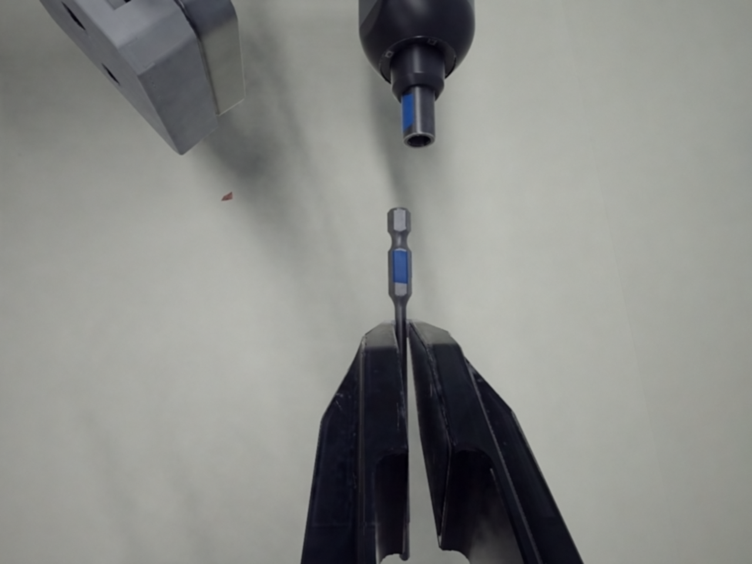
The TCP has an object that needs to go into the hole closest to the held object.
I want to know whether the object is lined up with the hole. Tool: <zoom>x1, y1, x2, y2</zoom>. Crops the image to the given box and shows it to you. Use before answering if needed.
<zoom>270, 90, 530, 350</zoom>
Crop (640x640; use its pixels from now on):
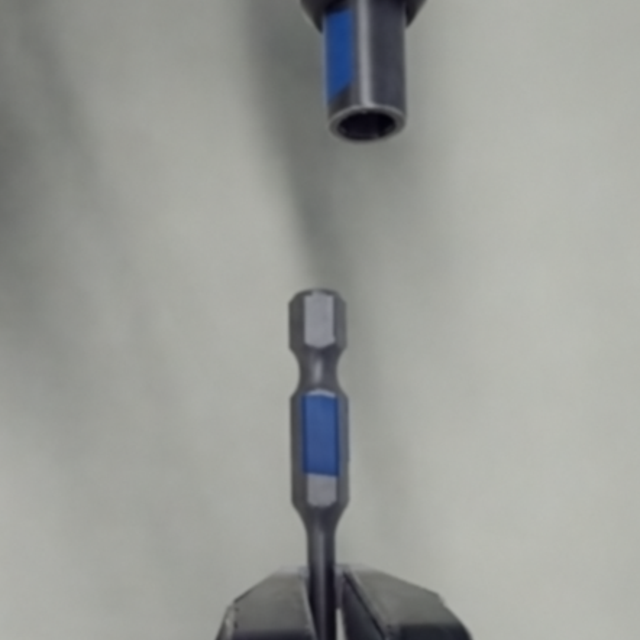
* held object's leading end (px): (316, 293)
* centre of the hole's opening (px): (366, 126)
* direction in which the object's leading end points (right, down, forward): [-0.01, -1.00, 0.06]
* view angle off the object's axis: 76°
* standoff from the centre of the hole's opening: 21.7 mm
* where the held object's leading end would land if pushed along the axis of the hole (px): (314, 122)
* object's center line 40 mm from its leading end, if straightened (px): (322, 625)
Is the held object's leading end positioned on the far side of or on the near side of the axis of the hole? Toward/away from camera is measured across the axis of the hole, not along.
near side
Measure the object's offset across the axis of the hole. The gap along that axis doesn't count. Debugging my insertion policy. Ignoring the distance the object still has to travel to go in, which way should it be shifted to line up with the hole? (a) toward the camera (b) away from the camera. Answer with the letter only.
b
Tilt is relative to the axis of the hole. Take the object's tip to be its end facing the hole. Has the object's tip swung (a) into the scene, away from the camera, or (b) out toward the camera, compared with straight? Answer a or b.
b
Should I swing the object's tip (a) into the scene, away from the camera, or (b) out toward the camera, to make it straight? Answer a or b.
a
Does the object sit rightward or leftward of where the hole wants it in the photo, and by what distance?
Leftward, 6.5 mm
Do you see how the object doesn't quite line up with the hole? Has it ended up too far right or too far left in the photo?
It's ended up too far left.
